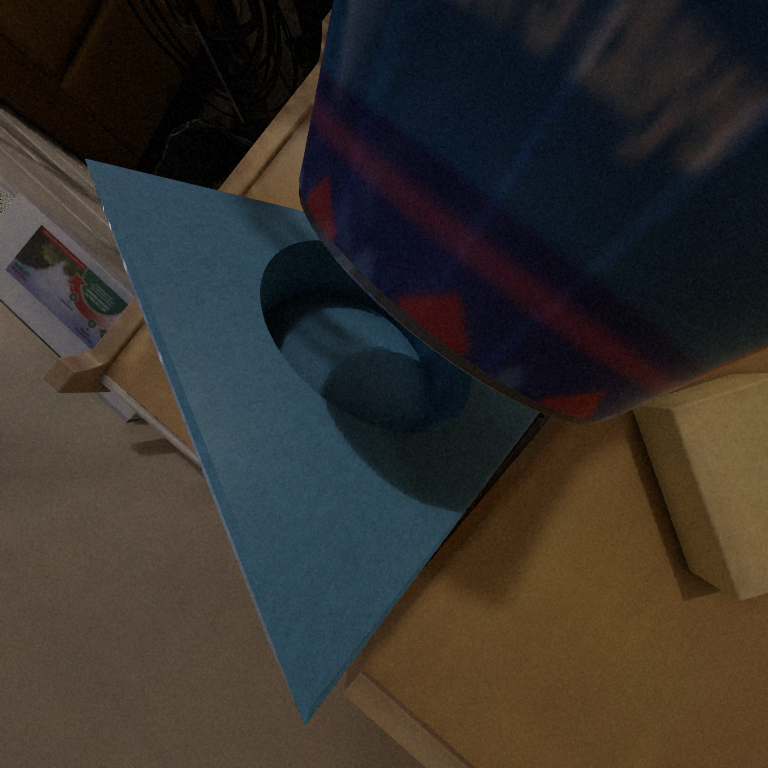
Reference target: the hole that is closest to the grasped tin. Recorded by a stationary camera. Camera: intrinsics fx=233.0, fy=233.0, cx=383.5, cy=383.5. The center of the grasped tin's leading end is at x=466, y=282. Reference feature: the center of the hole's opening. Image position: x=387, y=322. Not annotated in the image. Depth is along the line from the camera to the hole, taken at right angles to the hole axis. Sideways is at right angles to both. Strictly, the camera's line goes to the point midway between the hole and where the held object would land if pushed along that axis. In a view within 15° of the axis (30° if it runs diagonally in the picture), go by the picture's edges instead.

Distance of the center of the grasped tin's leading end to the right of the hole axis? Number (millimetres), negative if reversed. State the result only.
9.1
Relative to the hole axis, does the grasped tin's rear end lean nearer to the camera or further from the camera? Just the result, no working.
Further
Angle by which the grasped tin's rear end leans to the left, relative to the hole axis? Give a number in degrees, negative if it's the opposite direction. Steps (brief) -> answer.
Leading end at x=466, y=282
30 mm back along its center line: x=612, y=95
If it were straight, that would be at x=636, y=103
The difference has a component of 22.0 px to the left
At about 7.34 px/mm, that's 22.0 / 7.34 = 3.0 mm
Its rear end leans asin(3.0 / 30) = 6° that way, so its leading end points to the right
So: 6
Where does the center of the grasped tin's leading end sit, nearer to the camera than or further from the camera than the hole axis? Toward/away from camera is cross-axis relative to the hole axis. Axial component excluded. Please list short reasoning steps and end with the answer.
Leading end at x=466, y=282, hole at x=387, y=322
Gap along the axis ≈ 29.4 mm
Pushed straight in, it lands at x=396, y=355
Its miss has a component of 18.9 px nearer to the camera
Scale that way ≈ 1.85 px/mm
Offset = 18.9 / 1.85 = 10.2 mm
So: Nearer
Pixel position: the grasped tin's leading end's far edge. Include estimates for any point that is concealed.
x=477, y=259
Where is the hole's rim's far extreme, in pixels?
x=422, y=287
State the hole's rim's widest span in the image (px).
243 px
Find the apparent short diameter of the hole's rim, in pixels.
148 px
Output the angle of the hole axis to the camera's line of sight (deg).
55°
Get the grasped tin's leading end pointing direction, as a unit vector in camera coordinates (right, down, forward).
[-0.46, 0.60, 0.66]
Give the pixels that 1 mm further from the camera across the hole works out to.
1.7
